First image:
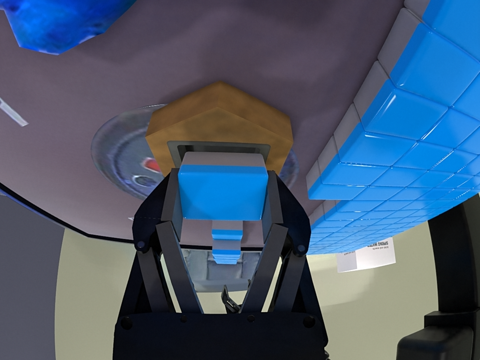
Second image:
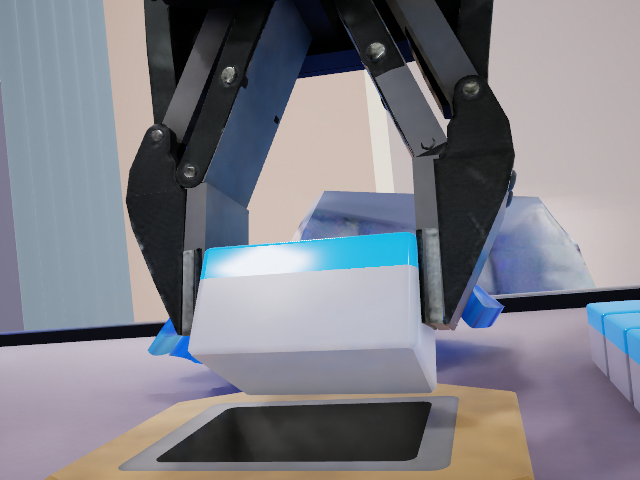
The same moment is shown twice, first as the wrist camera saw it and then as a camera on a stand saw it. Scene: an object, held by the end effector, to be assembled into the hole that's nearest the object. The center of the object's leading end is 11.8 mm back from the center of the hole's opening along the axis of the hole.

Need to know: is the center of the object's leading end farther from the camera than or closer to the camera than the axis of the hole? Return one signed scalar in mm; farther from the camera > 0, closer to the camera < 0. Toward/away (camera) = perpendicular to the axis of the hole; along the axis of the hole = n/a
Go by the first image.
-2

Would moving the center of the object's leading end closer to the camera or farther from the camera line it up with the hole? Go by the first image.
farther

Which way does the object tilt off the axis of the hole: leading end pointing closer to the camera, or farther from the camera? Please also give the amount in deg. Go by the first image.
farther, 30 deg

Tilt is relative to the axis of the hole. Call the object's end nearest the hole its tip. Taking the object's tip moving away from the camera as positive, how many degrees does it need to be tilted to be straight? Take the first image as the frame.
-30°
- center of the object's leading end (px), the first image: [223, 175]
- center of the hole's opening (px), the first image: [218, 162]
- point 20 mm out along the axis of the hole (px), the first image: [217, 187]
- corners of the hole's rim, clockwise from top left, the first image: [176, 144], [260, 147], [253, 176], [185, 173]
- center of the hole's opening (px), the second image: [304, 429]
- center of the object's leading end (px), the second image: [317, 375]
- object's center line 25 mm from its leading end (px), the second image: [324, 277]
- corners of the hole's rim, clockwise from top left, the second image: [150, 462], [229, 407], [432, 401], [415, 461]
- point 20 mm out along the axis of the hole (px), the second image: [295, 342]
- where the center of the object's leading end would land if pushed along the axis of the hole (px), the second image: [323, 425]
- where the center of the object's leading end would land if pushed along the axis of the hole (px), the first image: [224, 160]

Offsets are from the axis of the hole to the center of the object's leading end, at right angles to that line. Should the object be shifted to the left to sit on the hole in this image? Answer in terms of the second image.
Yes
